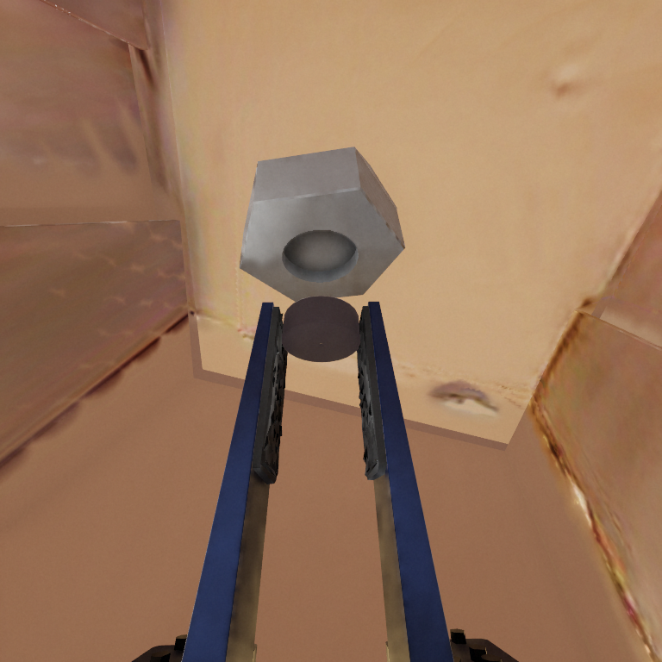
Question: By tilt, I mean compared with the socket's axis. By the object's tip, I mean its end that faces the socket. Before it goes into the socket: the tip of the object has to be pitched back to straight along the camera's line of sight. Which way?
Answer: Toward the lens
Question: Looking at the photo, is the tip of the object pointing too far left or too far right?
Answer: It's pointing too far right.
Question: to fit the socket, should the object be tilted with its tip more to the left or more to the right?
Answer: left
